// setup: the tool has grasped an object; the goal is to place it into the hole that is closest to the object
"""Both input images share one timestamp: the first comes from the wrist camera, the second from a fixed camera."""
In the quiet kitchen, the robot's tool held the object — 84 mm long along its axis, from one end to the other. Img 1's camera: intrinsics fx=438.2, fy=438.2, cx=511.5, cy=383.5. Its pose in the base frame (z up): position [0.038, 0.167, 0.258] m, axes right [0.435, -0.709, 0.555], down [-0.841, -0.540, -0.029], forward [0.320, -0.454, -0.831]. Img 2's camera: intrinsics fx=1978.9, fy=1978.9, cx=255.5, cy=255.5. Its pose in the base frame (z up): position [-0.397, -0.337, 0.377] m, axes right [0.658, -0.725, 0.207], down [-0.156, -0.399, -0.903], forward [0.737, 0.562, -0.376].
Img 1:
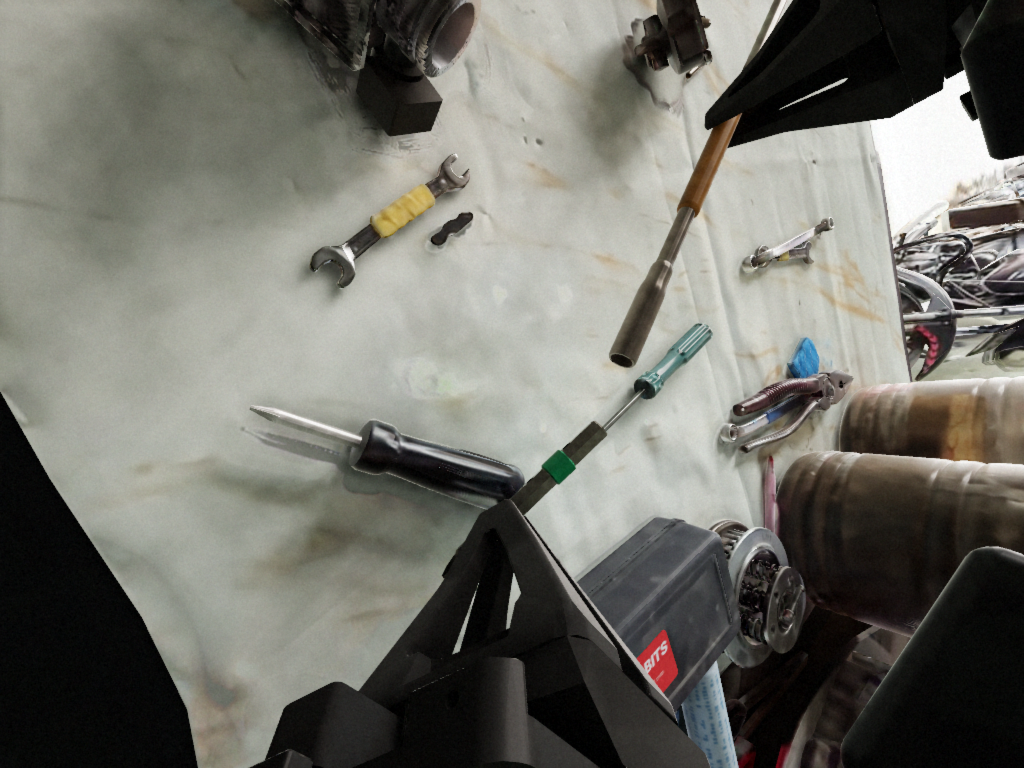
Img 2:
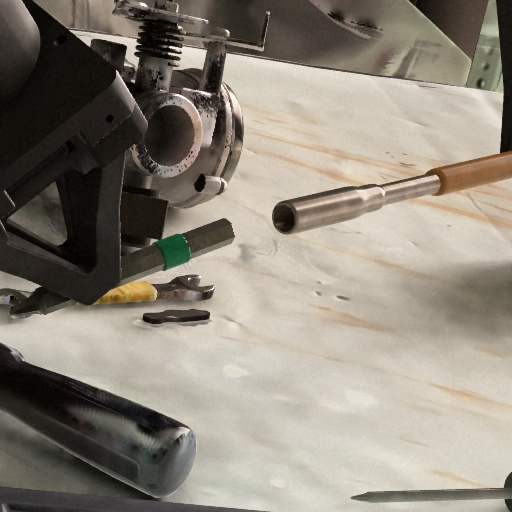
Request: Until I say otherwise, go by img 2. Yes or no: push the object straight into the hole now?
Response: No. Swing the object's back end 6.6° toward the top of the picture and 20.9° nearer to the camera, pivoting on its leading end. Shift the object 1 mm toward the bottom of the picture and 3 mm further from the camera. Then guide it straight in.

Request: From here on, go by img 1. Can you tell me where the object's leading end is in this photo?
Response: (600, 427)

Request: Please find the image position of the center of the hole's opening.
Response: (621, 360)

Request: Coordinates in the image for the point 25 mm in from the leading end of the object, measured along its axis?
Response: (555, 469)

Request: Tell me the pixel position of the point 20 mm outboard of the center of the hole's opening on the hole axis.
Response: (603, 400)

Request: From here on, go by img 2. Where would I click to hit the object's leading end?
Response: (229, 229)

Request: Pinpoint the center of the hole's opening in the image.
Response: (284, 218)

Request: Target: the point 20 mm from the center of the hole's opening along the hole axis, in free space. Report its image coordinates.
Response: (246, 227)

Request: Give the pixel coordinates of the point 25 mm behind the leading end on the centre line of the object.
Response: (166, 253)

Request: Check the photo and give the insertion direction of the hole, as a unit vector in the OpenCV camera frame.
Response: [0.66, -0.17, 0.73]

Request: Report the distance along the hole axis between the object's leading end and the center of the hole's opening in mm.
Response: 32 mm

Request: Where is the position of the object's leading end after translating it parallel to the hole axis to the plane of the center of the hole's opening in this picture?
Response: (289, 215)

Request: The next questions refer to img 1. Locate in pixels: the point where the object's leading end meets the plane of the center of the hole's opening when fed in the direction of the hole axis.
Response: (628, 363)

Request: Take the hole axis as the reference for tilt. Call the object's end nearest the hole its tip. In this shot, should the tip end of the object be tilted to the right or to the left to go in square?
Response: It should be tilted to the left.

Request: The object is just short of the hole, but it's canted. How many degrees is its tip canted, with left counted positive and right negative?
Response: -21.6°
